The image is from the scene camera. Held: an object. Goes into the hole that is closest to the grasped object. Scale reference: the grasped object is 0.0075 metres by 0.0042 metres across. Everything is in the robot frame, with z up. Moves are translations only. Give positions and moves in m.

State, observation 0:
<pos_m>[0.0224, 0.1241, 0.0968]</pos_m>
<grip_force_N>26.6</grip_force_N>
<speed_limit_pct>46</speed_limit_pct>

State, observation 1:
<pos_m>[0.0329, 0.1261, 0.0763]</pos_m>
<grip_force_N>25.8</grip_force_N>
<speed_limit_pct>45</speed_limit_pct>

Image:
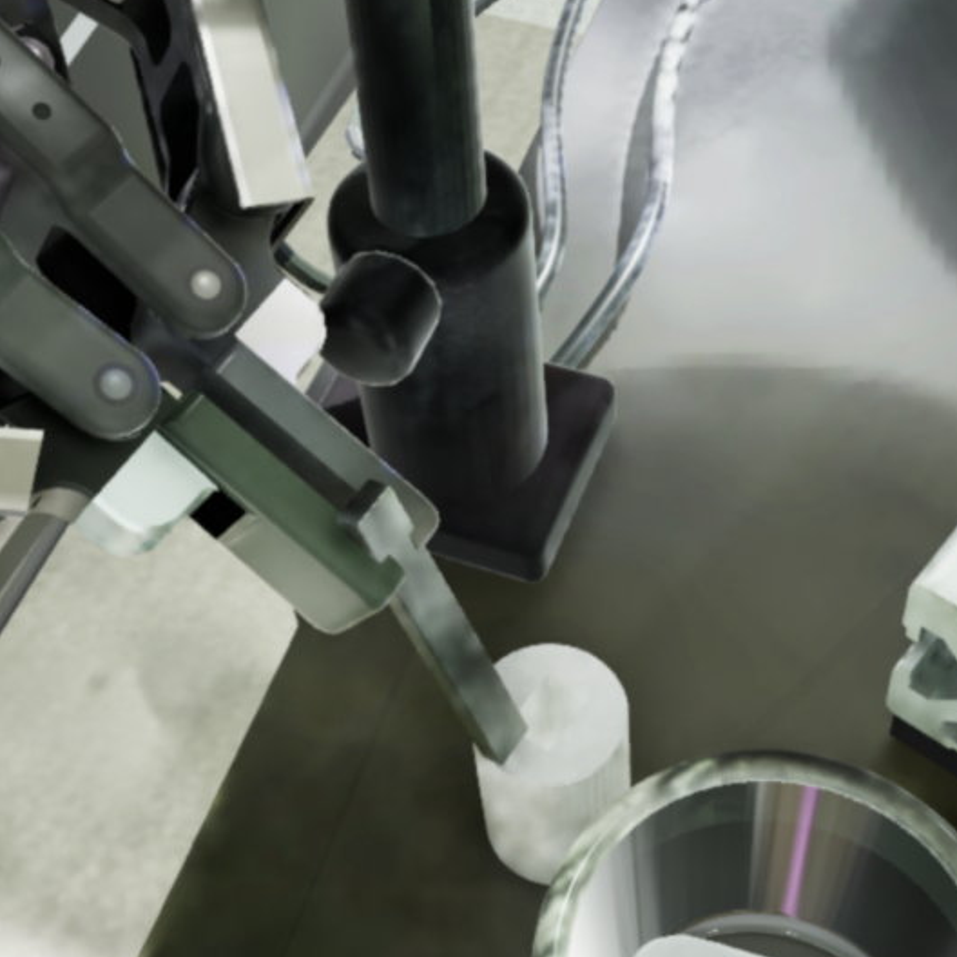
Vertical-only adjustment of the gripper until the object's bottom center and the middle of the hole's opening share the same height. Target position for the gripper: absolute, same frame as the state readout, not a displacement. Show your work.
Now at [0.0329, 0.1261, 0.0763]
Move by [0.0000, 0.0000, -0.0036]
x: 0.0329 + 0.0000 = 0.0329
y: 0.1261 + 0.0000 = 0.1261
z: 0.0763 - 0.0036 = 0.0727
=> [0.0329, 0.1261, 0.0727]

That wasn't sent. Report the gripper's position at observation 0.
[0.0224, 0.1241, 0.0968]
